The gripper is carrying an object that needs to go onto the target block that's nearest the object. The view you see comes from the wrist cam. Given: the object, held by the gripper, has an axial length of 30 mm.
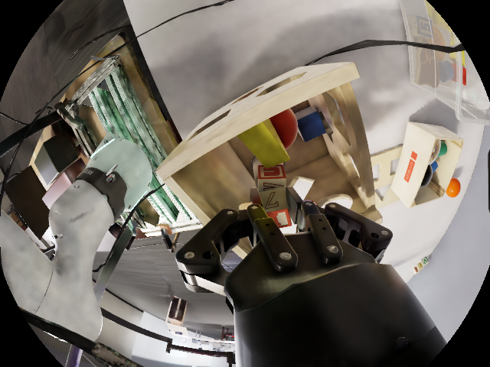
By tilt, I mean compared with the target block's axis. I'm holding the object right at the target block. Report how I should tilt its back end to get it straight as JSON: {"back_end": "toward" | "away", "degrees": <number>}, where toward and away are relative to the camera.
{"back_end": "toward", "degrees": 7}
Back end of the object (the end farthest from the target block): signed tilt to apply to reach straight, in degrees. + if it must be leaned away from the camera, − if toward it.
-7°
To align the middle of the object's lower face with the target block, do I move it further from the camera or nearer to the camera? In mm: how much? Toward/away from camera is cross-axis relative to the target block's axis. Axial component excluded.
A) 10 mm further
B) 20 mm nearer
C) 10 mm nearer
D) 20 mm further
C
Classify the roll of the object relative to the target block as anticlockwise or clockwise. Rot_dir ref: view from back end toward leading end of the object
Anticlockwise
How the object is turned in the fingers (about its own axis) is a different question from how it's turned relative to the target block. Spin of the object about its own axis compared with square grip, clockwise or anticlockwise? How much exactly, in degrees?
Anticlockwise, 19°
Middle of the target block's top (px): (272, 190)
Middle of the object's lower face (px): (272, 198)
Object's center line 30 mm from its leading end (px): (275, 220)
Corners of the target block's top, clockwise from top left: (257, 178), (286, 177), (285, 200), (258, 201)
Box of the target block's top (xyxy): [257, 177, 286, 201]
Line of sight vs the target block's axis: 37°
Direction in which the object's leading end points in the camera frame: [0.02, -0.66, 0.75]
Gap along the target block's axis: 3 mm
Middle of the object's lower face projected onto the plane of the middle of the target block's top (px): (272, 197)
